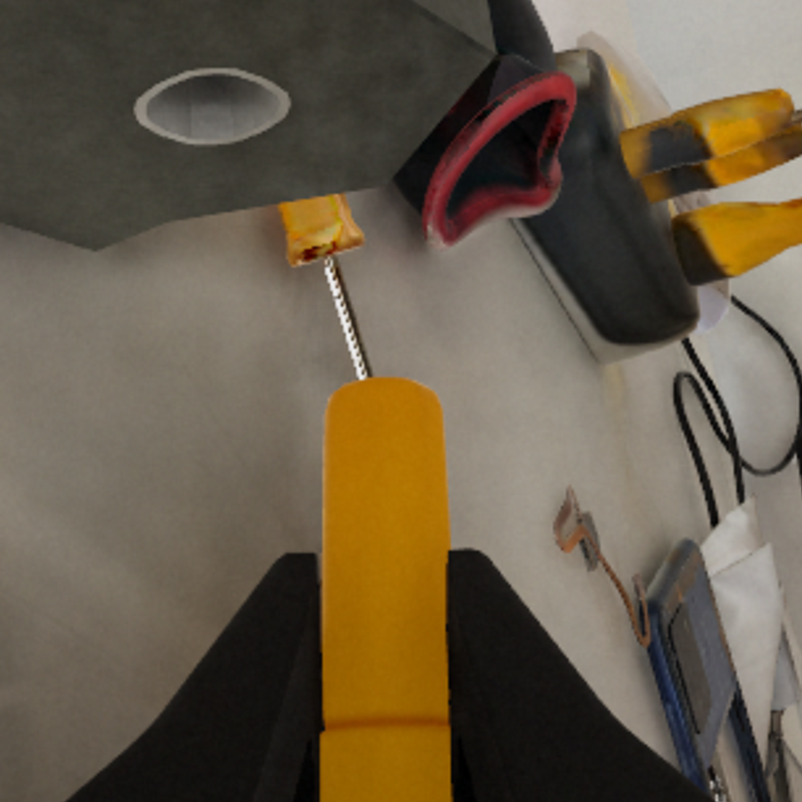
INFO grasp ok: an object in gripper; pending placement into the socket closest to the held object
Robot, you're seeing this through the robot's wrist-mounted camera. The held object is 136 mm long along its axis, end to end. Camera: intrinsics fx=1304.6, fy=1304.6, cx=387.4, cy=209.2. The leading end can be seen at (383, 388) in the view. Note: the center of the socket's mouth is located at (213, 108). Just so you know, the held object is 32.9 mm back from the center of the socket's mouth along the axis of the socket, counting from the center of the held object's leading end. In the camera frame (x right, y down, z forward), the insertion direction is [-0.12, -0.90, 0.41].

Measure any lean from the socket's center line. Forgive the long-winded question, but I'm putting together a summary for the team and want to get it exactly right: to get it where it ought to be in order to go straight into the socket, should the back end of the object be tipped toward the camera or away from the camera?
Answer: Away
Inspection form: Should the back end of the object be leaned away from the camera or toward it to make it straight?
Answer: The back end should be leaned 2° away from the camera.
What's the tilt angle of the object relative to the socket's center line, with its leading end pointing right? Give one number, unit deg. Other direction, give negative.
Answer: 6
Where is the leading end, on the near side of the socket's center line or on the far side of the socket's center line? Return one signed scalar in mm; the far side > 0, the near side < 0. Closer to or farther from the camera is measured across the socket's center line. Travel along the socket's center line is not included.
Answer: -0.9
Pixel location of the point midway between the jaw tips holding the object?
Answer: (382, 609)
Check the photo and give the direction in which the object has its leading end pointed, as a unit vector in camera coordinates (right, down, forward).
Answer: [-0.02, -0.90, 0.44]
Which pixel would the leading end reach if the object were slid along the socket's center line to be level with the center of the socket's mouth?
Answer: (347, 92)
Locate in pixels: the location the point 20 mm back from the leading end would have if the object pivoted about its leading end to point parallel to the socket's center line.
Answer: (409, 602)
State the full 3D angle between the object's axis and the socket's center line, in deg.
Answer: 6
